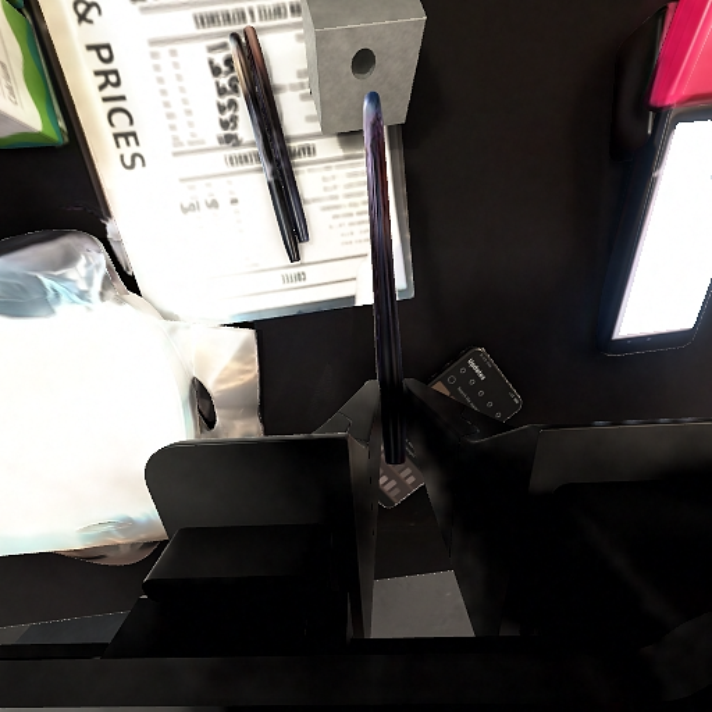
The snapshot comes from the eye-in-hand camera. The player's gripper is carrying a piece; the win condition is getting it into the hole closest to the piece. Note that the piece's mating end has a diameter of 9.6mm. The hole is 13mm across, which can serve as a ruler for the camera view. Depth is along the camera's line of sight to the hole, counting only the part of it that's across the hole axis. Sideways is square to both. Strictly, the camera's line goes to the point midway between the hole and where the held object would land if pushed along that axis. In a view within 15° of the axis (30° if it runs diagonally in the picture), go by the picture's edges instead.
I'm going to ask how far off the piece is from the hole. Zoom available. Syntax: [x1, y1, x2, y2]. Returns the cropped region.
[270, 0, 470, 200]
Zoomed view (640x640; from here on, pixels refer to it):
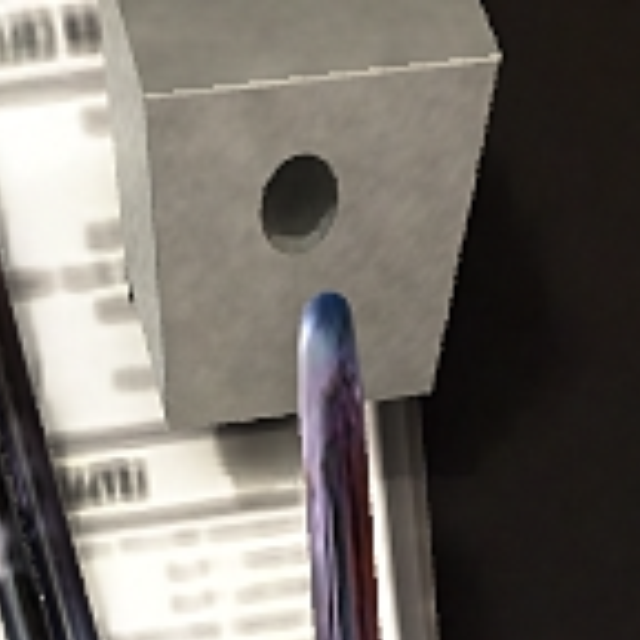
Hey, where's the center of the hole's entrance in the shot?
(299, 206)
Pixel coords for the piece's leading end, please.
(326, 317)
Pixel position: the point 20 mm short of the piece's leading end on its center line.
(334, 431)
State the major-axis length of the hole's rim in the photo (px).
105 px
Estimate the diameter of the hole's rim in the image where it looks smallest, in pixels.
76 px
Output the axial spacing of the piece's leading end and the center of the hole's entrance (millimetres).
25.2 mm
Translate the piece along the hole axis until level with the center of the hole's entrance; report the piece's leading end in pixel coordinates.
(287, 193)
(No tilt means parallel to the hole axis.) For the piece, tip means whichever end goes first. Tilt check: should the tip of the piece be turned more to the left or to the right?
left
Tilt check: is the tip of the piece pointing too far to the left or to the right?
right
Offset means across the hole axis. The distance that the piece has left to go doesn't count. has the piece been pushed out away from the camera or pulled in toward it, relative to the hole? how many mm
pulled in toward the camera, 2.5 mm
